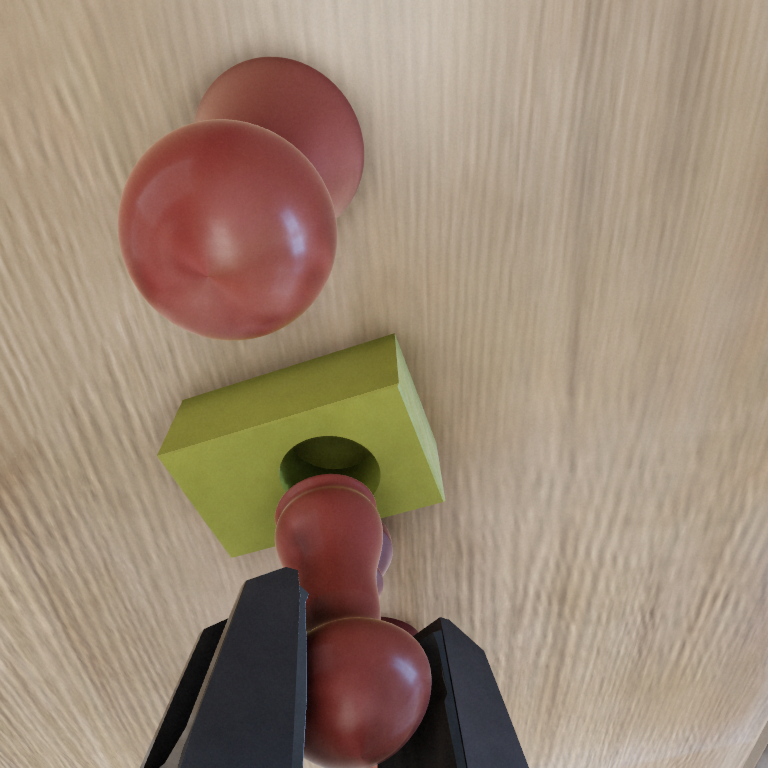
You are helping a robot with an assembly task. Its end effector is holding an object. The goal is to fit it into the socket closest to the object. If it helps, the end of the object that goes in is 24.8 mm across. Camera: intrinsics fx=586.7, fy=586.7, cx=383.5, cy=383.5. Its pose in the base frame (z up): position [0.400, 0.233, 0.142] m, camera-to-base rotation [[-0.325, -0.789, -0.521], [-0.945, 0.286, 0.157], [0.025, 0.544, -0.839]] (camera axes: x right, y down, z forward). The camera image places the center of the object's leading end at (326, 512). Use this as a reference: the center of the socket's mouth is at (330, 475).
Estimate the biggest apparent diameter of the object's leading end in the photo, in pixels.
102 px
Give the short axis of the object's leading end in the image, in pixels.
78 px
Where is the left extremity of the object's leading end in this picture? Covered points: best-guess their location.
(274, 514)
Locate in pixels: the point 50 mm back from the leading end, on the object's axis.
(353, 708)
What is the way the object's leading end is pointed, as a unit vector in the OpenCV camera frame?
[-0.18, -0.47, 0.86]
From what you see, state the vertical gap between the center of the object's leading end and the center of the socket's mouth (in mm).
13.3 mm
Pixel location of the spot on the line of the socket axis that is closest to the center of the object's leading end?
(327, 513)
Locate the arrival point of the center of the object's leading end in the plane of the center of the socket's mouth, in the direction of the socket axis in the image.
(329, 475)
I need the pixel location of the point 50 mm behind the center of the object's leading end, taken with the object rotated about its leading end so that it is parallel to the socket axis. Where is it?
(309, 725)
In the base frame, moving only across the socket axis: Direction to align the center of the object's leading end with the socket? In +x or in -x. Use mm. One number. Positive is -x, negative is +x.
+0.2
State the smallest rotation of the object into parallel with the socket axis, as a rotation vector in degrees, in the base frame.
[-10, -1, 0]
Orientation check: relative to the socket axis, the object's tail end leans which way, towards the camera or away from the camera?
towards
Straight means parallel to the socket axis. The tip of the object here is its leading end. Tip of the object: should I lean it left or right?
Right.
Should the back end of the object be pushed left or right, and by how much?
Left, 8.4°
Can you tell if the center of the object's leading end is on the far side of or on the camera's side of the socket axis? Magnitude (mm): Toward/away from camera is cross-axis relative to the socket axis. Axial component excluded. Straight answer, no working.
camera's side, 0.1 mm
